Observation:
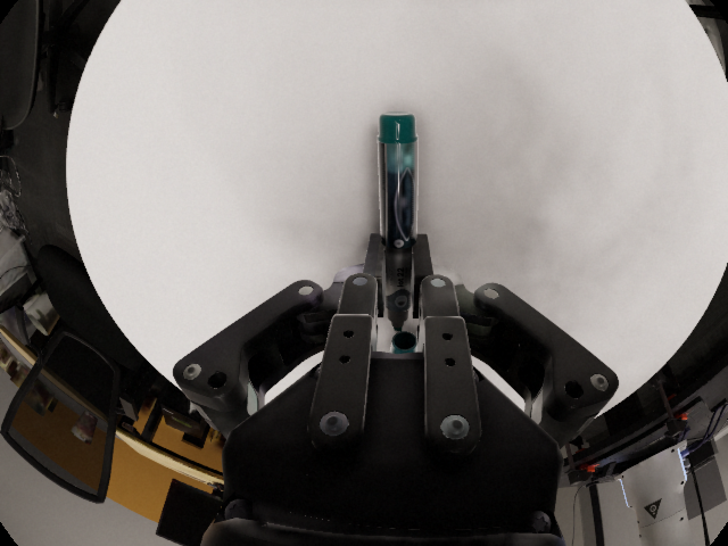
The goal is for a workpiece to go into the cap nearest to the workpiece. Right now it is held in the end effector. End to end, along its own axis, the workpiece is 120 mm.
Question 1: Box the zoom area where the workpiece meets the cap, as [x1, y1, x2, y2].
[360, 270, 480, 390]
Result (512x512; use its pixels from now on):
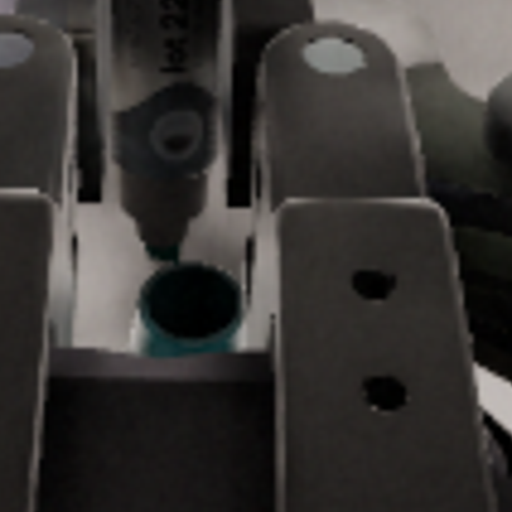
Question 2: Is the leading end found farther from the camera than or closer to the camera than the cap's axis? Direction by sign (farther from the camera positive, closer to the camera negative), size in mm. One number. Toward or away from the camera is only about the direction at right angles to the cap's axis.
-2.0
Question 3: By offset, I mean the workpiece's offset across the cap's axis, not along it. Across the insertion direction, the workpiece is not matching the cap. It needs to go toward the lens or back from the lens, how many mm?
Back from the lens, 2.0 mm.
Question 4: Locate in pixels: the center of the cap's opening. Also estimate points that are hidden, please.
(192, 301)
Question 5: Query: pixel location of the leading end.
(167, 256)
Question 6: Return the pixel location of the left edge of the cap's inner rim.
(145, 299)
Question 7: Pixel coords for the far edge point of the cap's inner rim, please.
(194, 266)
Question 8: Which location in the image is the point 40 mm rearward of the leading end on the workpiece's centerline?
(172, 37)
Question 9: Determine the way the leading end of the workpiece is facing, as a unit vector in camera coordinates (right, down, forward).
[0.06, 0.77, 0.63]
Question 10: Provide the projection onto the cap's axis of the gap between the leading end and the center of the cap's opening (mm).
12.4 mm
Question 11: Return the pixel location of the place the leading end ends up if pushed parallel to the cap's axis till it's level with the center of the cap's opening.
(164, 311)
